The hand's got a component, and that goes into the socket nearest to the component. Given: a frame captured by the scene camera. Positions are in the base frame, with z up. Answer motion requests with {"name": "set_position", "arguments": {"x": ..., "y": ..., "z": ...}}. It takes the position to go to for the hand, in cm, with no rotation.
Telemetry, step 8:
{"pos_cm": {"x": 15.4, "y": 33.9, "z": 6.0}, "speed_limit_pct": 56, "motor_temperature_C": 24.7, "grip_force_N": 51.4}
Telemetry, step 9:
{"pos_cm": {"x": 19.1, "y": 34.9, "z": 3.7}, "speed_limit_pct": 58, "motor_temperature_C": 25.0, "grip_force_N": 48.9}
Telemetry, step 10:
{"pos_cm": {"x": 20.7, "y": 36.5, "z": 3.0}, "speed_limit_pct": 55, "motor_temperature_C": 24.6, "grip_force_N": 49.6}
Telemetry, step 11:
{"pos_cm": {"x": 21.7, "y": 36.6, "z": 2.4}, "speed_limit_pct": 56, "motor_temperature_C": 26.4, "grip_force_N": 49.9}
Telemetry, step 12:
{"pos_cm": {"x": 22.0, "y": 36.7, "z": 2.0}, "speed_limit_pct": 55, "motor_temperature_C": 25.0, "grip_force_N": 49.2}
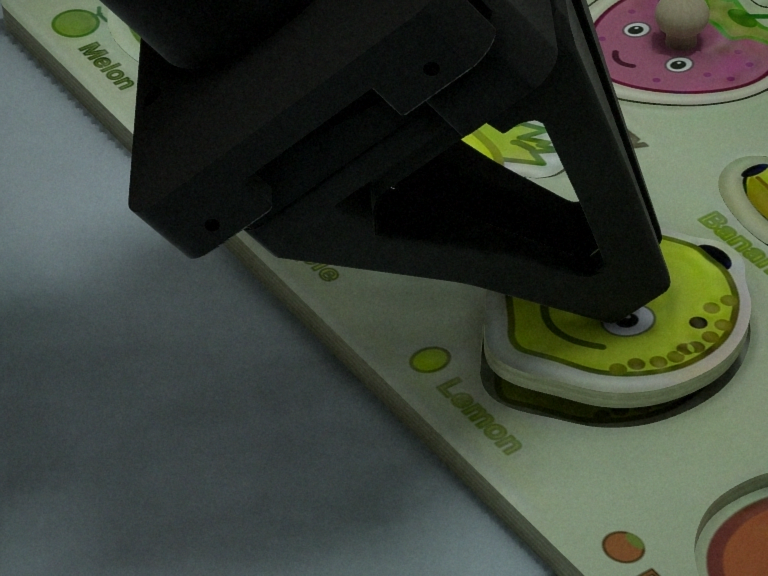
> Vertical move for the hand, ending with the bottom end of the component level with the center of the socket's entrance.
{"name": "set_position", "arguments": {"x": 22.0, "y": 36.7, "z": 1.6}}

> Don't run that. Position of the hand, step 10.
{"x": 20.7, "y": 36.5, "z": 3.0}

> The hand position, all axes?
{"x": 22.0, "y": 36.7, "z": 2.0}
